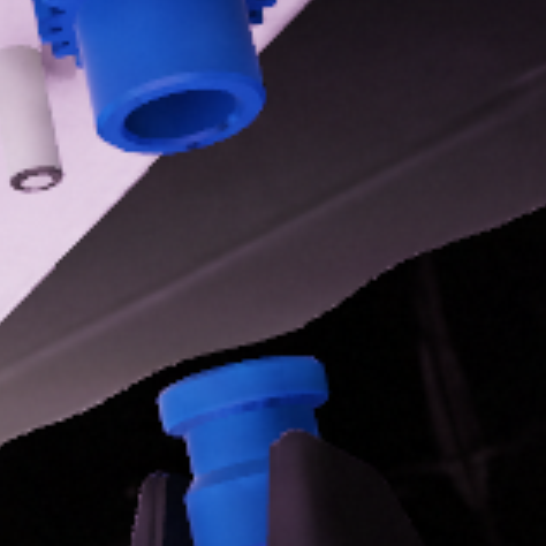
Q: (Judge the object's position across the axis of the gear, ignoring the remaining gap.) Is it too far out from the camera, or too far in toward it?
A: Too far out from the camera, 1.7 mm.

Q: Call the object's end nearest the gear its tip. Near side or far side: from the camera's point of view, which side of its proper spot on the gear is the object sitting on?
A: Far side
